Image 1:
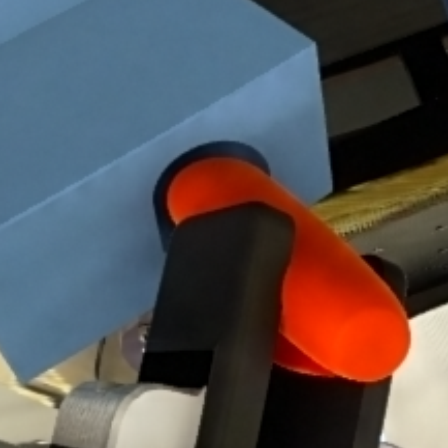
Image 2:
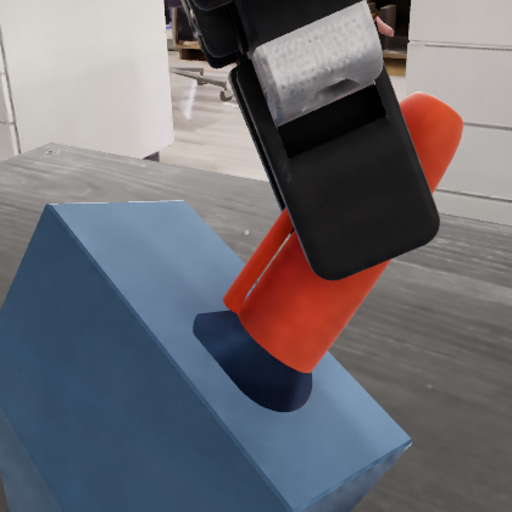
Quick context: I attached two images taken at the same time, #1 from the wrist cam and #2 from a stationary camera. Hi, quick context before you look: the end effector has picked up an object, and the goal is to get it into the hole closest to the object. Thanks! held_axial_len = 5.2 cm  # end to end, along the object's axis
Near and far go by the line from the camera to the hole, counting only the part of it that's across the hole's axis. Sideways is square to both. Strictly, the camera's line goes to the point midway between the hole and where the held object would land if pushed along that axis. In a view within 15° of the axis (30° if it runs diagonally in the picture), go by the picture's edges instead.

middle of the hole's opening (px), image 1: [211, 194]
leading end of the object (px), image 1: [221, 206]
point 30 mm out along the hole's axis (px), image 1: [314, 294]
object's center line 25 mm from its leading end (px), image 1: [284, 266]
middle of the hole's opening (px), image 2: [260, 354]
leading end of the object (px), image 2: [270, 337]
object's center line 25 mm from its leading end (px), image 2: [349, 227]
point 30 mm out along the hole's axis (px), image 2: [345, 229]
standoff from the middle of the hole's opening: 3.9 mm
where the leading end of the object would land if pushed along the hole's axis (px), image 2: [260, 352]
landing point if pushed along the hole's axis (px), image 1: [210, 194]
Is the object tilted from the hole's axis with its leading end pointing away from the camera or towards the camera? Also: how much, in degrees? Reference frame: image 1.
19.0° away
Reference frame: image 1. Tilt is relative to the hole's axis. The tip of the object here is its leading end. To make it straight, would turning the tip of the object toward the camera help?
Yes
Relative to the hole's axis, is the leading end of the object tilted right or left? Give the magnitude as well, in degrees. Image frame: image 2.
1.2° left
